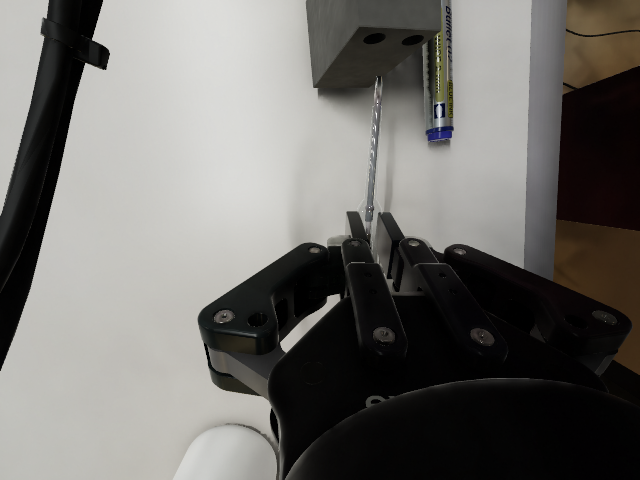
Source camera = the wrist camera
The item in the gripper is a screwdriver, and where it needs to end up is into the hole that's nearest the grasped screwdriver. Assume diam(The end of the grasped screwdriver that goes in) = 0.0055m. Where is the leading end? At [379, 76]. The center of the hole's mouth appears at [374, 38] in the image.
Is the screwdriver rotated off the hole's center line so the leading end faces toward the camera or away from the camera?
toward

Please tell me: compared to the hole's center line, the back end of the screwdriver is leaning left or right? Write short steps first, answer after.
Leading end at [379, 76]
50 mm back along its center line: [371, 178]
If it were straight, that would be at [384, 178]
The difference has a component of 12.9 px left
At about 1.91 px/mm, that's 12.9 / 1.91 = 6.8 mm
Its back end leans asin(6.8 / 50) = 8° that way, so its leading end points right
Answer: left

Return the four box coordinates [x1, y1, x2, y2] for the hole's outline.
[363, 33, 385, 44]

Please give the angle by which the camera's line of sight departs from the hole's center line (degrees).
67

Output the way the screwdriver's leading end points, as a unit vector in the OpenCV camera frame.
[0.03, -0.96, -0.27]

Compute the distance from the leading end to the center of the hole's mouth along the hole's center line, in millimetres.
16.2

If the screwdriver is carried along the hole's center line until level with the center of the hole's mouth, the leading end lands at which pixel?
[377, 40]
